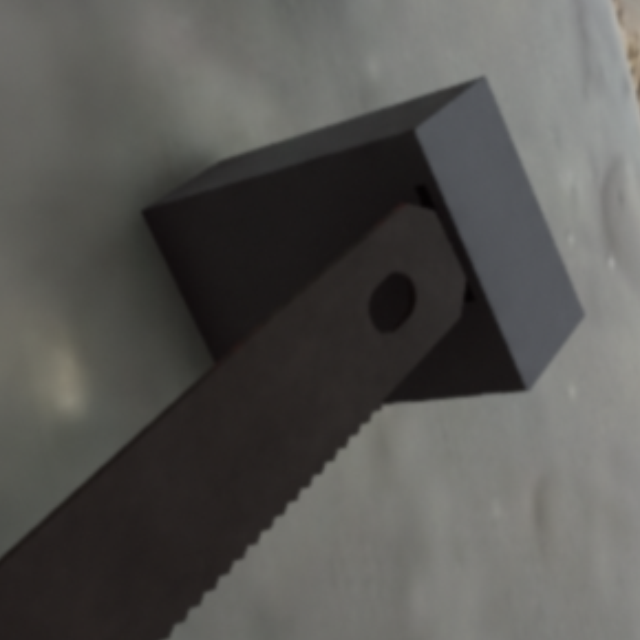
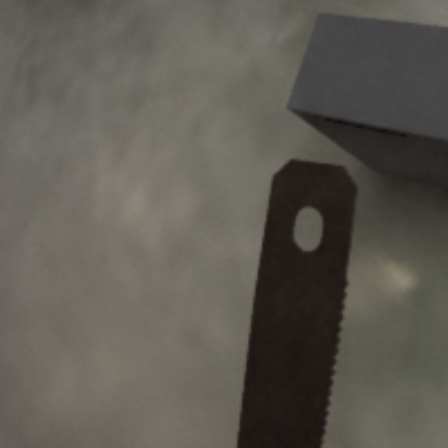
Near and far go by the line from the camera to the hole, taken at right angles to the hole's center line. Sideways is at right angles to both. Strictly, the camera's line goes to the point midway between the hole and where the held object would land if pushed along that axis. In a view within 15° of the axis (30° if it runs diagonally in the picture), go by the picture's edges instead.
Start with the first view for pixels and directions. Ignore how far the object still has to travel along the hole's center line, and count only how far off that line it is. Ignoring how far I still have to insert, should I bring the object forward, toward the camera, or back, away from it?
I should bring it back.
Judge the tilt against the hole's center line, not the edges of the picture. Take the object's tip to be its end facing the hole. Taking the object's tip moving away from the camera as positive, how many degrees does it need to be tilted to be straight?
13°
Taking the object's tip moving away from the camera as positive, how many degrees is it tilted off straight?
-13°
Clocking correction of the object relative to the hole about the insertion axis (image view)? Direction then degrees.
CCW 4 deg
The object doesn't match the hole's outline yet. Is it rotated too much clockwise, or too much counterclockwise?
It's rotated too much clockwise.
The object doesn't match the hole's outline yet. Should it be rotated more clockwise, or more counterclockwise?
It should be rotated more counterclockwise.
